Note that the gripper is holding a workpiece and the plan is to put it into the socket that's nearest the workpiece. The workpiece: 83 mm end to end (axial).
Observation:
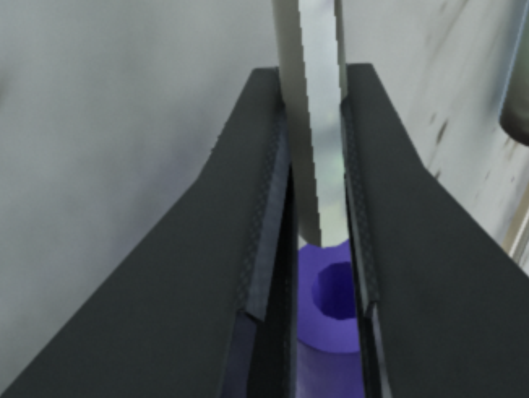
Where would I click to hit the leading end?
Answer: x=326, y=224

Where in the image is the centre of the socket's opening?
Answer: x=343, y=290

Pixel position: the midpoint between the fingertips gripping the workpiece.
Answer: x=315, y=95

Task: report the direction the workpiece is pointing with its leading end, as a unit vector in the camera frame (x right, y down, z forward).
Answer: [0.03, 0.78, 0.63]

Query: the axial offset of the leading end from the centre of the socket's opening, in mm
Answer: 16.4

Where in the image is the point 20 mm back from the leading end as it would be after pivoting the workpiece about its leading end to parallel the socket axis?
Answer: x=320, y=146

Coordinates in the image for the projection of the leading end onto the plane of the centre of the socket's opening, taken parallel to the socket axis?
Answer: x=330, y=278

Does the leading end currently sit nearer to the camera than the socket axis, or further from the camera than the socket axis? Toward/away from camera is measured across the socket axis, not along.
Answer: further

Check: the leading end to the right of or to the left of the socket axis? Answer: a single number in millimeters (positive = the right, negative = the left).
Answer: -2.0

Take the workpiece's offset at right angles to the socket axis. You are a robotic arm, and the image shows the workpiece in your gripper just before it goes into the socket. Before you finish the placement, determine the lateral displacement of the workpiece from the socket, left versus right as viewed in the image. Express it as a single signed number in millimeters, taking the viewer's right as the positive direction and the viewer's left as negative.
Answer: -2.0 mm

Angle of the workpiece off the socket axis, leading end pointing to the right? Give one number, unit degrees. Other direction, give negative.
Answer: 0

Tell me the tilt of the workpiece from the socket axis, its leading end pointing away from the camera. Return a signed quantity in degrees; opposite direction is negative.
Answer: -8
